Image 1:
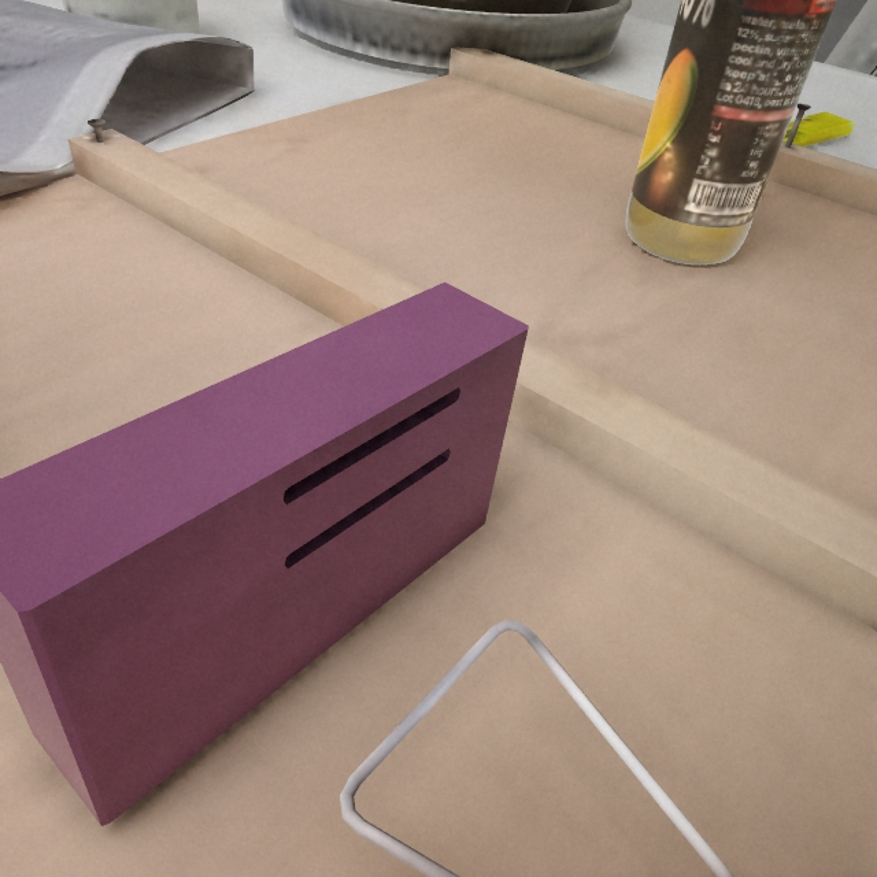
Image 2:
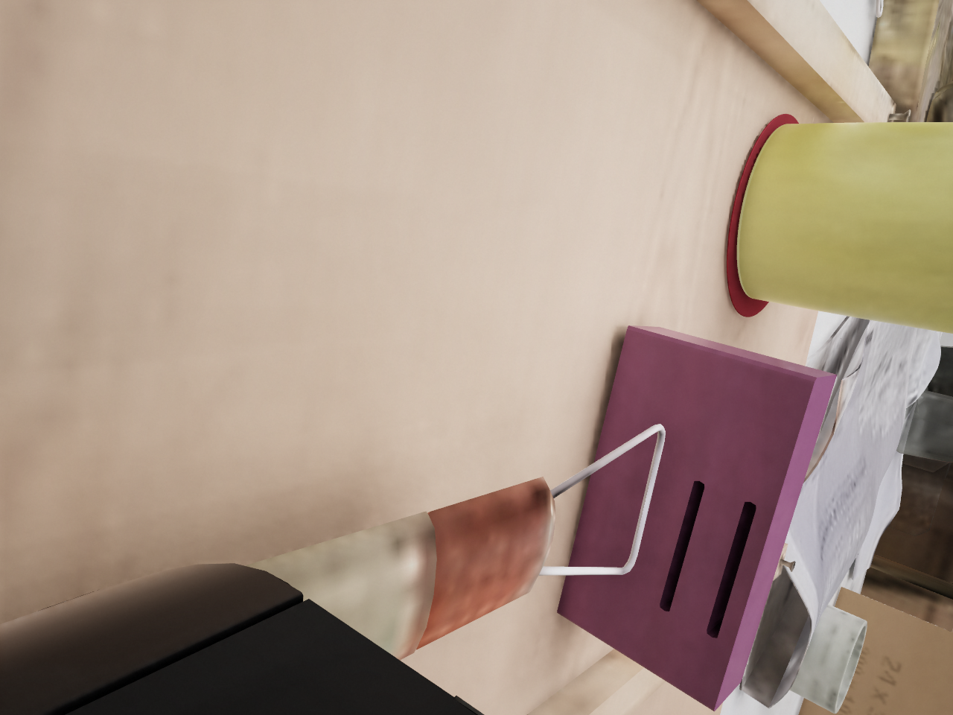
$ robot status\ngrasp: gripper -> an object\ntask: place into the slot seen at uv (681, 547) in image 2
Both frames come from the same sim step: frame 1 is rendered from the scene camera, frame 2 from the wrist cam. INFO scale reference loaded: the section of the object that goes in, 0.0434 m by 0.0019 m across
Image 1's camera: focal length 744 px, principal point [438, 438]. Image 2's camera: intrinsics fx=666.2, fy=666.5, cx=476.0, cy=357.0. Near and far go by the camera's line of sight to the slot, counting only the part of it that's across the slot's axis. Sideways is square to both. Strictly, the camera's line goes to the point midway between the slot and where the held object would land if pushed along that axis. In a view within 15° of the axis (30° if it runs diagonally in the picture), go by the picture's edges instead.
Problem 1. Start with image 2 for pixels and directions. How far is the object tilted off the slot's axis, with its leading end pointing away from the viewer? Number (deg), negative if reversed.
-3
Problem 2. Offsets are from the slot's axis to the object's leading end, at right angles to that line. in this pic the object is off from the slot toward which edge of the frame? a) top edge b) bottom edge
a
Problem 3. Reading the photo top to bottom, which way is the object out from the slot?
Toward the top
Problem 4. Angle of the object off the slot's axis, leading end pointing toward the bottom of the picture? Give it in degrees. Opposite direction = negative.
-1
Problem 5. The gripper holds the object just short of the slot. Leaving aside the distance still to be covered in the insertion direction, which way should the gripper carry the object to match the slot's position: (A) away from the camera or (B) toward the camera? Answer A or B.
A
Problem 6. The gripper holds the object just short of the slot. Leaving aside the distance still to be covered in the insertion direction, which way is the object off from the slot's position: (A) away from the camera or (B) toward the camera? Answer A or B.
B
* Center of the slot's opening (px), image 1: [375, 503]
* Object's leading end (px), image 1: [425, 694]
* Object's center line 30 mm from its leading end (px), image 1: [592, 830]
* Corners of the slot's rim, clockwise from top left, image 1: [284, 557], [451, 446], [449, 459], [284, 571]
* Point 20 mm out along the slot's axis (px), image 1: [452, 560]
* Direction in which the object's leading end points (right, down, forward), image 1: [-0.77, -0.48, 0.41]
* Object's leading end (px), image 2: [649, 497]
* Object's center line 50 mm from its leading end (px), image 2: [537, 545]
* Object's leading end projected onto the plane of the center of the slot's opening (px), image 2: [698, 478]
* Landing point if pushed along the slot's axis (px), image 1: [281, 569]
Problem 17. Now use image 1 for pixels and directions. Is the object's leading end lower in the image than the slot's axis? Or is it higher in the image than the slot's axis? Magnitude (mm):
Lower, 20.0 mm
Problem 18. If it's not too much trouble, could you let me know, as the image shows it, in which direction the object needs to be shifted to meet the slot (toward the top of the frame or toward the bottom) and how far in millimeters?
Toward the top of the frame, 20.0 mm
